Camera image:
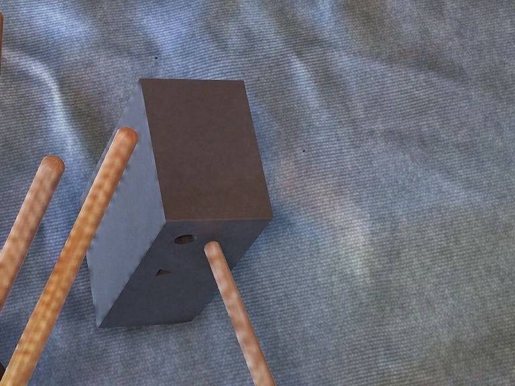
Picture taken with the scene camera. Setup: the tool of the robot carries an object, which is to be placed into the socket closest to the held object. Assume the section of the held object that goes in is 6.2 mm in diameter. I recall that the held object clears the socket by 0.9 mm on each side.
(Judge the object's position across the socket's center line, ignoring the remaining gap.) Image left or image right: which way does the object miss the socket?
Image right

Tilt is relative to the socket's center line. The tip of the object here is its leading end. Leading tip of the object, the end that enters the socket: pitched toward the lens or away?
Away

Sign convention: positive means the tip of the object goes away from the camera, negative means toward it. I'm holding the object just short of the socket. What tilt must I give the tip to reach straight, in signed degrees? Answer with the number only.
-9

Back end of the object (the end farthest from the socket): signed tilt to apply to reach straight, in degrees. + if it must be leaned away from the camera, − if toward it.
9°

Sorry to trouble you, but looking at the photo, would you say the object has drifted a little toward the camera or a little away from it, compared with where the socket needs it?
away

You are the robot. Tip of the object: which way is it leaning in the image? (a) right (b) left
b
